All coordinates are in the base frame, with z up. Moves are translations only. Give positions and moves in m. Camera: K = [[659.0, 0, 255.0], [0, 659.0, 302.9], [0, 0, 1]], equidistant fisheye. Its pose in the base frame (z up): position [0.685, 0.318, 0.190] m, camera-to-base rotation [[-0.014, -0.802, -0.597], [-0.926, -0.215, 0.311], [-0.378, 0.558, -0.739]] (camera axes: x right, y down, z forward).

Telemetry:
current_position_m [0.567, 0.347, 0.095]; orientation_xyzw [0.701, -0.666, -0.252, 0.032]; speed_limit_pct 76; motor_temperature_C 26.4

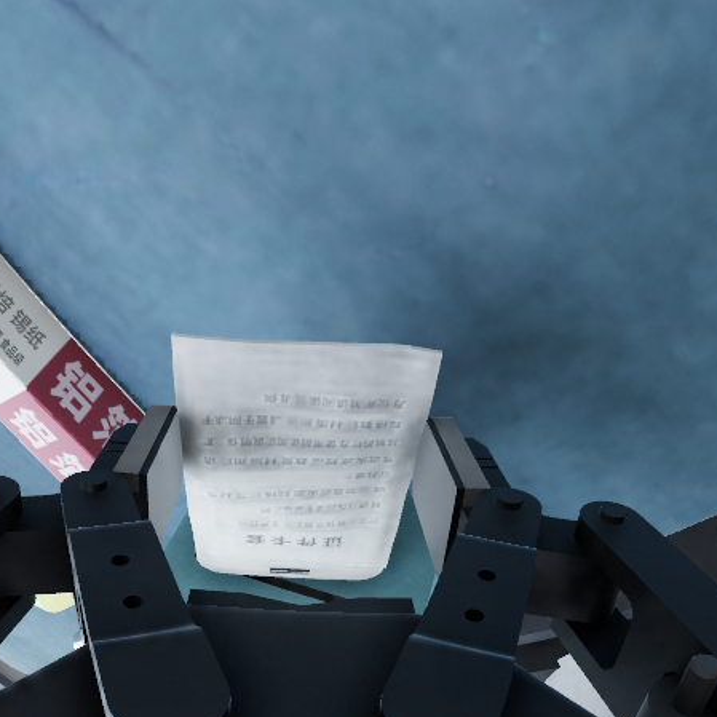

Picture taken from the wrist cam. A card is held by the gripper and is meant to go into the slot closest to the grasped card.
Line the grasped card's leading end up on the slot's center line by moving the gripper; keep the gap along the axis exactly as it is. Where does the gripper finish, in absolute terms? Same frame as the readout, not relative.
[0.567, 0.346, 0.097]
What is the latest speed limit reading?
76%
